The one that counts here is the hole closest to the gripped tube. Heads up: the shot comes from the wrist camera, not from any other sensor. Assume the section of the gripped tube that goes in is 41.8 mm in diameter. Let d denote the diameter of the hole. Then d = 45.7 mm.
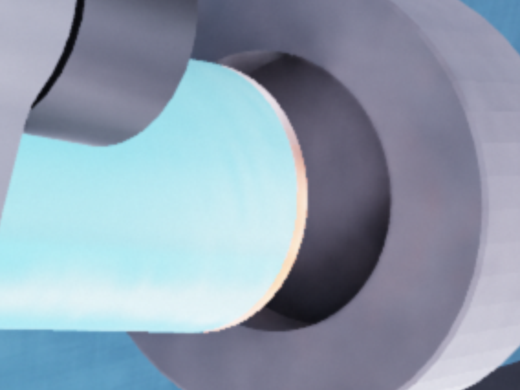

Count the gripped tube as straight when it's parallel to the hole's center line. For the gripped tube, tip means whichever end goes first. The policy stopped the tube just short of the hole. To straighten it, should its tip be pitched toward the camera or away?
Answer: Its tip should be pitched away from the camera.
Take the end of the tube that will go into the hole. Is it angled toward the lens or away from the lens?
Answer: Toward the lens
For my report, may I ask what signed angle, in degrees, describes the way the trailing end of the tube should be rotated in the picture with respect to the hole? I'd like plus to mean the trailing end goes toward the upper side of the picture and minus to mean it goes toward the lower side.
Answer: -5.1°
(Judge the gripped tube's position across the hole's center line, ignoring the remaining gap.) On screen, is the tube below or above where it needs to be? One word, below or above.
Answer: below
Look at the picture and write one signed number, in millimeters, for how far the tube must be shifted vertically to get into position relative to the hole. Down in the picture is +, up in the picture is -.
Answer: -0.6 mm
